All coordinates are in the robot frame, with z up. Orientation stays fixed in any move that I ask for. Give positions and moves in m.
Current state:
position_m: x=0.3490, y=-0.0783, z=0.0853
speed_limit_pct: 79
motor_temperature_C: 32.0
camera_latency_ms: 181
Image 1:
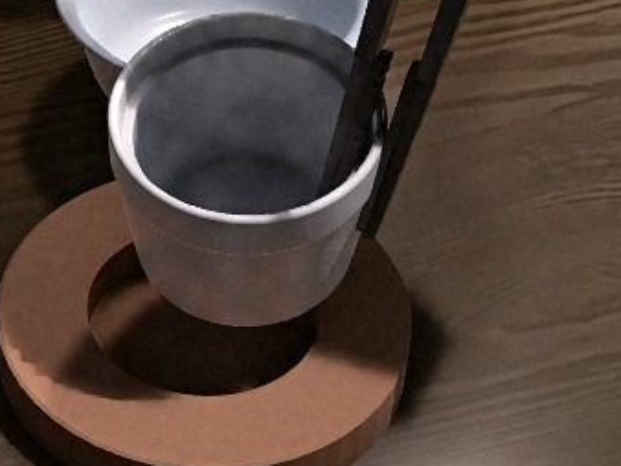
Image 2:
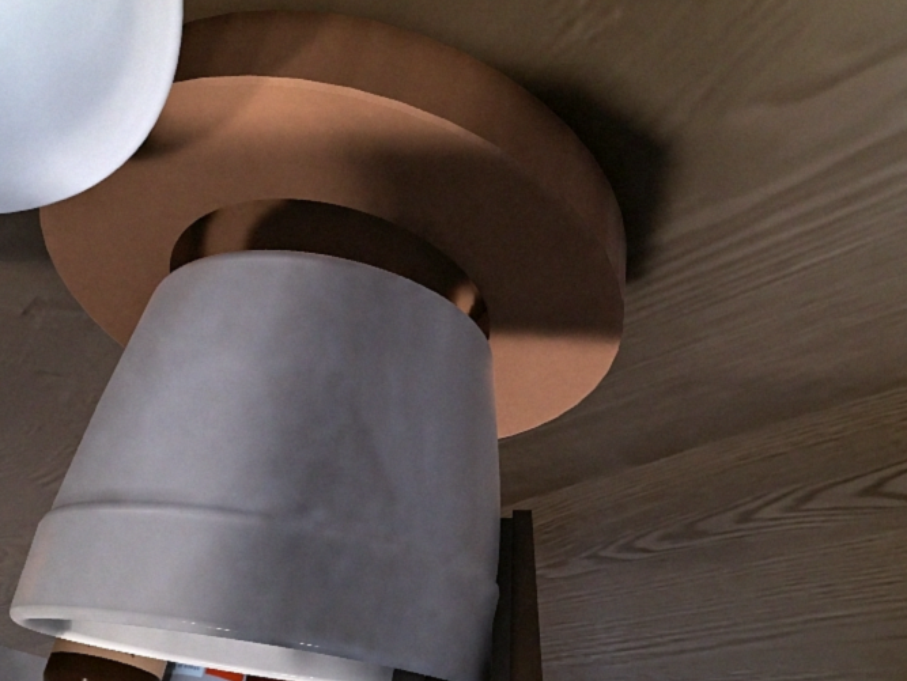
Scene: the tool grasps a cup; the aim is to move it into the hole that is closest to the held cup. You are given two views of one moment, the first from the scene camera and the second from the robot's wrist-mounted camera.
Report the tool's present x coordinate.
0.3490
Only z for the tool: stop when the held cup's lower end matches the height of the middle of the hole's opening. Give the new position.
x=0.3490, y=-0.0783, z=0.0674
